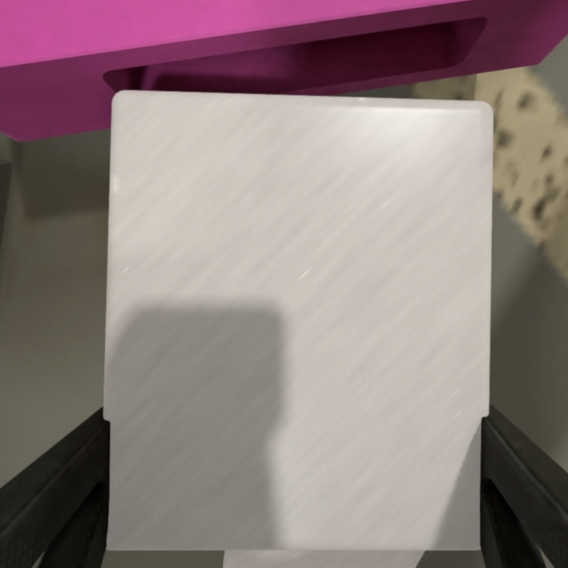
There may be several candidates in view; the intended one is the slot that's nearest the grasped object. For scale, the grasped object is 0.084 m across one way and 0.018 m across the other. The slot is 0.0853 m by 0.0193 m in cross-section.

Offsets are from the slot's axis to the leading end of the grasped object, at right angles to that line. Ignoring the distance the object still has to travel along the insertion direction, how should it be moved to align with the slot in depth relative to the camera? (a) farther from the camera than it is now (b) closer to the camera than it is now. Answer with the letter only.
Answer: b

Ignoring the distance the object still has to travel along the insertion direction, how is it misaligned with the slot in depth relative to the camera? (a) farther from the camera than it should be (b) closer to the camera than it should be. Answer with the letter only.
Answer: a

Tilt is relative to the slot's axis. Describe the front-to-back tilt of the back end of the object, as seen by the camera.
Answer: Leaning away from the camera

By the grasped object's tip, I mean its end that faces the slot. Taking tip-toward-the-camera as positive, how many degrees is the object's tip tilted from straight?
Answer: 8 degrees

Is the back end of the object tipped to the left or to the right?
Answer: left

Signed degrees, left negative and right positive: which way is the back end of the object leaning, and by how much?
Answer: -11°
